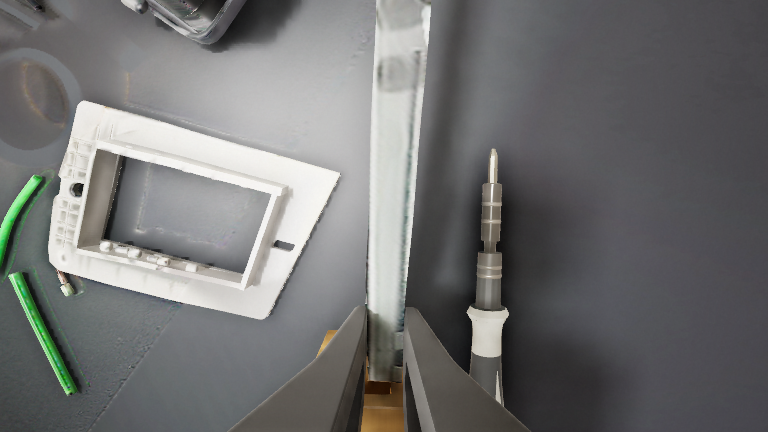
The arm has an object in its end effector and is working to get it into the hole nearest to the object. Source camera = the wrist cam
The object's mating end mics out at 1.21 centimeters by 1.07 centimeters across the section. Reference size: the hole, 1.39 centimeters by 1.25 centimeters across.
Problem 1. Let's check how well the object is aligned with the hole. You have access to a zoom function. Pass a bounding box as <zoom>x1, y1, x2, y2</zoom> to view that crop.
<zoom>290, 220, 500, 430</zoom>
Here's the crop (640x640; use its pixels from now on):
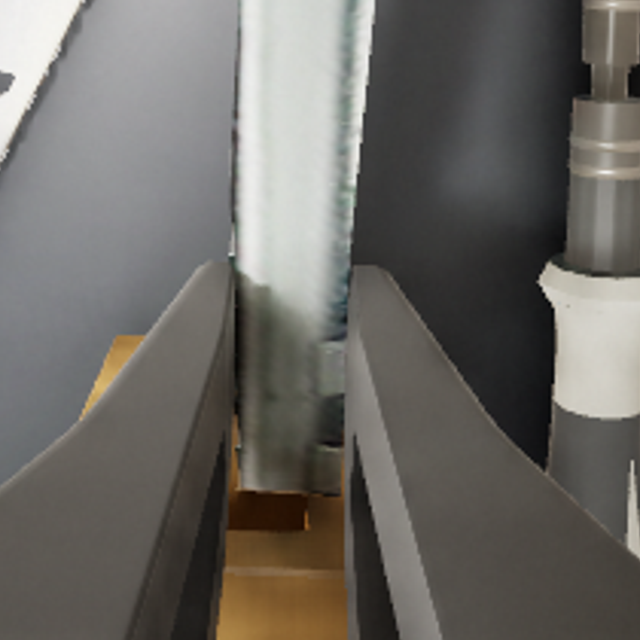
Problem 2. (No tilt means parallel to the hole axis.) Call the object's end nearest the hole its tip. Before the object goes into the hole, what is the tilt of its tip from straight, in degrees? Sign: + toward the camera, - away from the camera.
-19°
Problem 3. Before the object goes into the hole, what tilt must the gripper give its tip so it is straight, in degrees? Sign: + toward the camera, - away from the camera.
+19°
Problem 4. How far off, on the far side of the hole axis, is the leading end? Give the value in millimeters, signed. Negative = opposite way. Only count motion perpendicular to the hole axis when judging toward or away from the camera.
2
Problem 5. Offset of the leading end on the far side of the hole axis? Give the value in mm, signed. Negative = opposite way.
2
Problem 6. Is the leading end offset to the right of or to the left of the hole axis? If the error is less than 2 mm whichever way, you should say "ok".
Right
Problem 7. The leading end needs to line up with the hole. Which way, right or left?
Left
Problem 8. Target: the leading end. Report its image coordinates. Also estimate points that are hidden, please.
[290, 455]
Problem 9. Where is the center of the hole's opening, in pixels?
[245, 495]
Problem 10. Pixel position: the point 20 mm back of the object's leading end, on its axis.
[297, 292]
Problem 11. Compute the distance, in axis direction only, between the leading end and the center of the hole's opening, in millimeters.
3 mm
